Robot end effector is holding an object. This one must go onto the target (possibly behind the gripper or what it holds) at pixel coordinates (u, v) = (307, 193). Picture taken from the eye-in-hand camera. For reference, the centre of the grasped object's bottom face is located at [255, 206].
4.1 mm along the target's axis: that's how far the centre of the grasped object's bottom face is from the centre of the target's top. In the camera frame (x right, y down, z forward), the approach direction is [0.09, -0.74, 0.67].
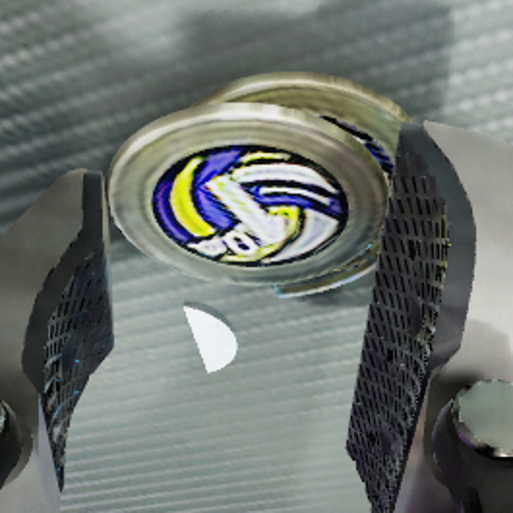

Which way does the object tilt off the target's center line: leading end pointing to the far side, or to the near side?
near side
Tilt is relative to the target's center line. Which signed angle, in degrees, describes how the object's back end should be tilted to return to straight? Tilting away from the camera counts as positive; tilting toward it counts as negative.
-6°
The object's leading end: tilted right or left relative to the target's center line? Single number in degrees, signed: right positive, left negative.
-1
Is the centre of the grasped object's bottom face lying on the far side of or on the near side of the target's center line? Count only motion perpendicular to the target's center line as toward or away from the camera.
near side
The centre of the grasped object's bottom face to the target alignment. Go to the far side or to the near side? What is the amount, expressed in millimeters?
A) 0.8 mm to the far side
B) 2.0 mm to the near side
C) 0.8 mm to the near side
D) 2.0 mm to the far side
A
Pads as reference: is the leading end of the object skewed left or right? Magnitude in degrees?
Can't tell exactly from this view: somewhere between 8° left and 23° right. A closer look or another angle would help.
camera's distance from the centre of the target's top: 13.7 cm
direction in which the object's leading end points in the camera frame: [0.06, -0.81, 0.58]
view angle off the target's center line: 45°
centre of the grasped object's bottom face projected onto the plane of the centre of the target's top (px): [257, 186]
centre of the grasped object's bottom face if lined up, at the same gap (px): [307, 213]
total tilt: 6°
